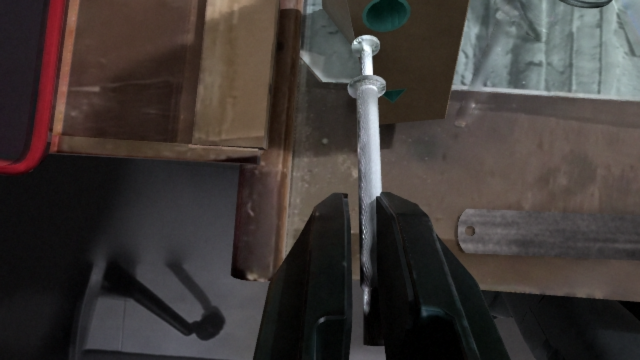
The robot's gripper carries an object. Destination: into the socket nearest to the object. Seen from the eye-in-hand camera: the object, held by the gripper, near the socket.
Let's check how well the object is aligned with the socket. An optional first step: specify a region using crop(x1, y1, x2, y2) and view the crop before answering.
crop(260, 0, 460, 200)
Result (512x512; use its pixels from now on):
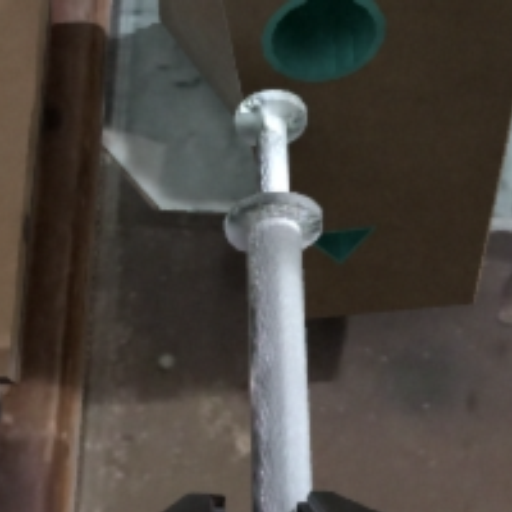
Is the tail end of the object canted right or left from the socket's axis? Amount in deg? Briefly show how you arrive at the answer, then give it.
Leading end at (270, 115)
50 mm back along its center line: (279, 450)
If it were straight, that would be at (279, 452)
The difference has a component of 0.7 px right
At about 8.24 px/mm, that's 0.7 / 8.24 = 0.1 mm
Its tail end leans asin(0.1 / 50) = 0° that way
Final answer: 0°
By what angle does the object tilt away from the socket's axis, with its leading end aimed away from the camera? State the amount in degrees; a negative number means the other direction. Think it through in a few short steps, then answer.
If it were straight, the object would be seen about 51° from end-on
It's seen about 50° from end-on
Its tail end leans 51 - 50 = 1° towards the camera, so its leading end points away from the camera
Final answer: 1
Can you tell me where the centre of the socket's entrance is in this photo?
(323, 38)
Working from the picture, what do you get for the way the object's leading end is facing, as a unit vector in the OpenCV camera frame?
[0.02, -0.95, 0.33]
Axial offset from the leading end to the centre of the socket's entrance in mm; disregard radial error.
12.7 mm
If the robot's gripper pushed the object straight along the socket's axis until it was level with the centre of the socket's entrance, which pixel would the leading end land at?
(268, 42)
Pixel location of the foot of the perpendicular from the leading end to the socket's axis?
(326, 111)
